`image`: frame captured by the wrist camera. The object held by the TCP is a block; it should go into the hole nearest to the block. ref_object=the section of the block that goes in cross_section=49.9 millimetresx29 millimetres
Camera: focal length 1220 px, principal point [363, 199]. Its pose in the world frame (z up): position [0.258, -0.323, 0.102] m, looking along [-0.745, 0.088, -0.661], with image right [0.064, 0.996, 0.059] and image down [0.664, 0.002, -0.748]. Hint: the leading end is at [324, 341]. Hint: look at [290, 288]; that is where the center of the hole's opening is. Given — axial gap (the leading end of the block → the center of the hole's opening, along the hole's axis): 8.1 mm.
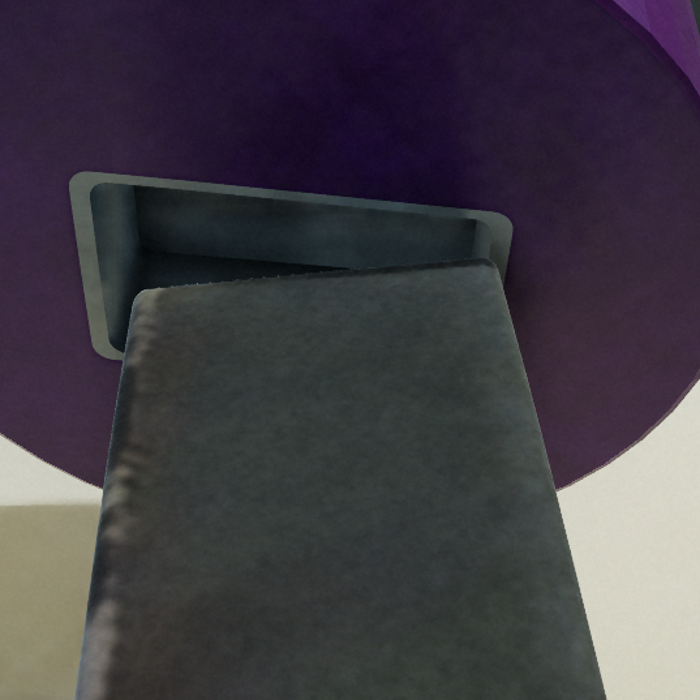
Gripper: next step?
Swing the block's tail end 6 degrees left and 7 degrees farther from the camera, pivoting on its leading end. Twist it 9 degrees clockwise, as seen from its tail end. Shift the block 0.0059 m left. Then push it straight in.

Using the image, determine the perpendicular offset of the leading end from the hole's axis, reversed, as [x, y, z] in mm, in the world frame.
[-0.7, -5.7, 1.6]

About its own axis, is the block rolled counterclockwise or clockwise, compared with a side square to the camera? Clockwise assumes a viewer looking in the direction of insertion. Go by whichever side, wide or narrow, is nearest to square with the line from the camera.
Counterclockwise

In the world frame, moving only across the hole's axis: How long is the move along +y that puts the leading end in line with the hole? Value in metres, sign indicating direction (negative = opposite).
-0.0057

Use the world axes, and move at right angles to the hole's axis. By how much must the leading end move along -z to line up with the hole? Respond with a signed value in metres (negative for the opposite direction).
-0.0016

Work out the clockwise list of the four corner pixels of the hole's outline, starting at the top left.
[88, 181], [497, 216], [467, 383], [108, 352]

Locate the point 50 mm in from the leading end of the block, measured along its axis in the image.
[340, 652]

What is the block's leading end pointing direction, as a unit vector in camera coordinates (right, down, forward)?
[-0.06, -0.57, 0.82]

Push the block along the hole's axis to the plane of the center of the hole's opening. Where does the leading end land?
[329, 299]

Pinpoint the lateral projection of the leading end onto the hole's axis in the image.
[284, 329]

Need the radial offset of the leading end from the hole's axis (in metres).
0.0060 m
